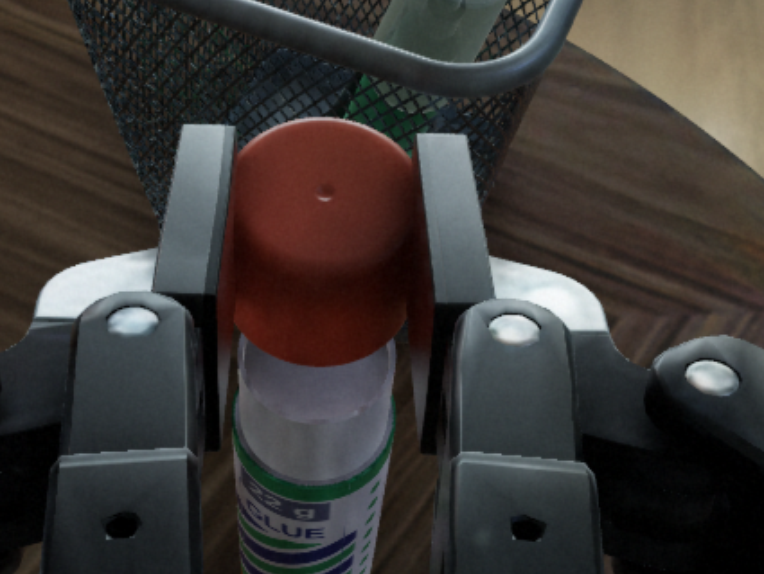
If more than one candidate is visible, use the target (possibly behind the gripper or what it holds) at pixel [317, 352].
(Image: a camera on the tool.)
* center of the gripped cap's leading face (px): (318, 284)
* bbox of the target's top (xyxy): [237, 285, 396, 424]
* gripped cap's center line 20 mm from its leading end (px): (324, 199)
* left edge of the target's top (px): (237, 348)
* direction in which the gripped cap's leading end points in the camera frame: [-0.07, 0.54, 0.84]
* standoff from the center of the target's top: 14.4 mm
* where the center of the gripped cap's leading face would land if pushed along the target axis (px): (316, 337)
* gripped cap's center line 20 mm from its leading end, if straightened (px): (323, 198)
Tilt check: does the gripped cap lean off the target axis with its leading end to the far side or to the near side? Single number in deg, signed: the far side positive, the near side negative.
0
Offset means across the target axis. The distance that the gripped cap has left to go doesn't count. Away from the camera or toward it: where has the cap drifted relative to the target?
Away from it
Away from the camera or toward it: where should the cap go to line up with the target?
Toward it
